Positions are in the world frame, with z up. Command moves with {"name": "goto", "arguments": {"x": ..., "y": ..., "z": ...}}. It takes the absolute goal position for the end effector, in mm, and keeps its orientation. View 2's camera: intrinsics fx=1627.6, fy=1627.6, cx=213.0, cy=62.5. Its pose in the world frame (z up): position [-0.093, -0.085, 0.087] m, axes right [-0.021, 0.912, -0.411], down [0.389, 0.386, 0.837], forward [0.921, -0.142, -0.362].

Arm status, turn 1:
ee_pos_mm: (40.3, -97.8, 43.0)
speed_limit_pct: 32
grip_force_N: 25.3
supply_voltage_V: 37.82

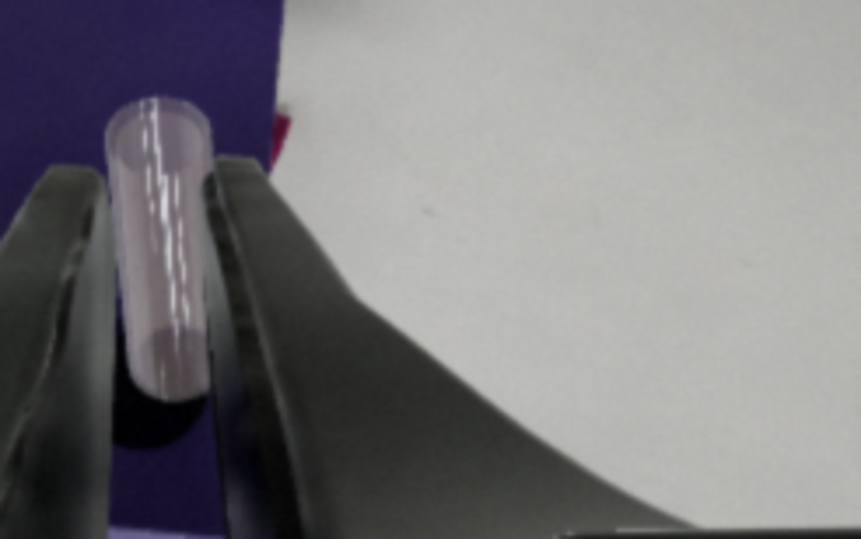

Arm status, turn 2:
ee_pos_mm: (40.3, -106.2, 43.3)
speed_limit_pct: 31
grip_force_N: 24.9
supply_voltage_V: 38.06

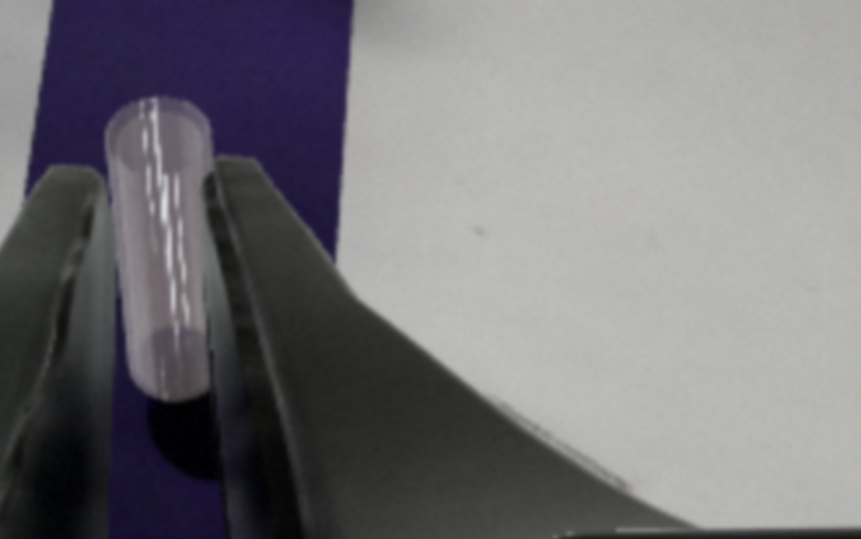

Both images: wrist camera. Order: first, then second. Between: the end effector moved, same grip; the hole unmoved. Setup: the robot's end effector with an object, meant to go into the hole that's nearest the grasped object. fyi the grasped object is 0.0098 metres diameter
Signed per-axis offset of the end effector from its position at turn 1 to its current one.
(0.0, -8.4, 0.3)
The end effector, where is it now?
(40.3, -106.2, 43.3)
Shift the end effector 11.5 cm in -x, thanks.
{"name": "goto", "arguments": {"x": -74.7, "y": -106.2, "z": 43.3}}
